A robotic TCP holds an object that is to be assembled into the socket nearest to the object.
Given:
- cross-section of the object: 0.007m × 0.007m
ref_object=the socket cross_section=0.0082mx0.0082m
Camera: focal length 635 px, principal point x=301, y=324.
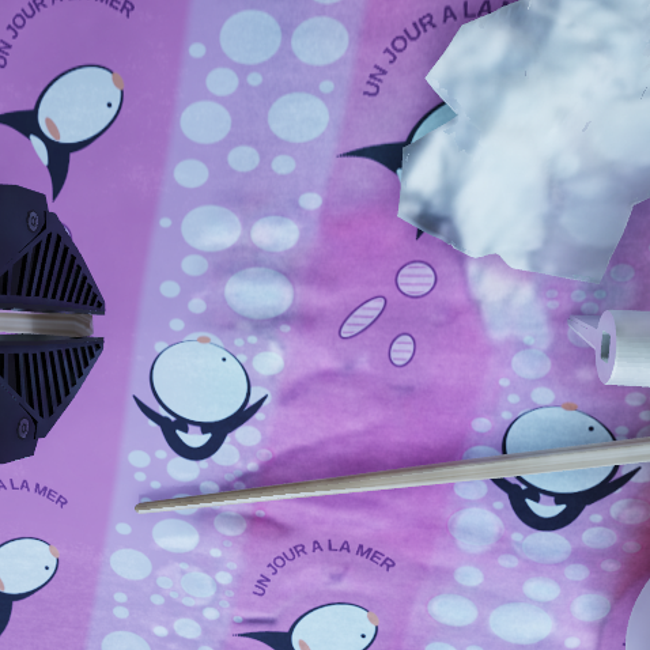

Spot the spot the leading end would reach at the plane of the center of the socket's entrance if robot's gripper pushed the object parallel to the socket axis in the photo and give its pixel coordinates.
x=614, y=350

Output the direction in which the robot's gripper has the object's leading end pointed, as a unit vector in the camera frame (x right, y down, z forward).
[0.83, 0.03, -0.55]

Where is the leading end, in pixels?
x=88, y=325

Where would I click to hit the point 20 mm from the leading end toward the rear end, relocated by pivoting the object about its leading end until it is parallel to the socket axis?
x=29, y=322

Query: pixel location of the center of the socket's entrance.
x=605, y=346

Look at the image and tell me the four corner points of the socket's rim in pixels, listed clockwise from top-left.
x=602, y=329, x=610, y=334, x=608, y=364, x=600, y=358

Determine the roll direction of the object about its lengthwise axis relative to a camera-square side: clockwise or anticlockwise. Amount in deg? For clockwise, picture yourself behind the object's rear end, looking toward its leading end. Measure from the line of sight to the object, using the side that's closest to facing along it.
Hard to tell from this view: probably between 25° clockwise and 4° anticlockwise. A closer look or another angle would help.

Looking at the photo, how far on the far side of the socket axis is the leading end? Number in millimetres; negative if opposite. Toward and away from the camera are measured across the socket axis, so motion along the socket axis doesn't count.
-9.1

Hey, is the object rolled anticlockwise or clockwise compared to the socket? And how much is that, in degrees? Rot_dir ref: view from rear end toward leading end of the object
Hard to tell from this view: probably between 8° clockwise and 20° anticlockwise. A closer look or another angle would help.

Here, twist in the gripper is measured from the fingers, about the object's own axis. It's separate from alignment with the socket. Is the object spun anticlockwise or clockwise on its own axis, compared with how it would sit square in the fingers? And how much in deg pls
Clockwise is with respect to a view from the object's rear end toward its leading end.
Hard to tell from this view: somewhere between 24° clockwise and 5° anticlockwise. I'd look again from closer, or from another side.

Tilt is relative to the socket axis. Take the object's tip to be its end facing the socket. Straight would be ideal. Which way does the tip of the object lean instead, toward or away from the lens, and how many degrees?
Toward the lens, 23°

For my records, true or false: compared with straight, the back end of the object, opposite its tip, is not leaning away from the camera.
False

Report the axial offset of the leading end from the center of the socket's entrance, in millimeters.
150.9

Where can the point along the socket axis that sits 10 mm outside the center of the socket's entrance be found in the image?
x=567, y=345
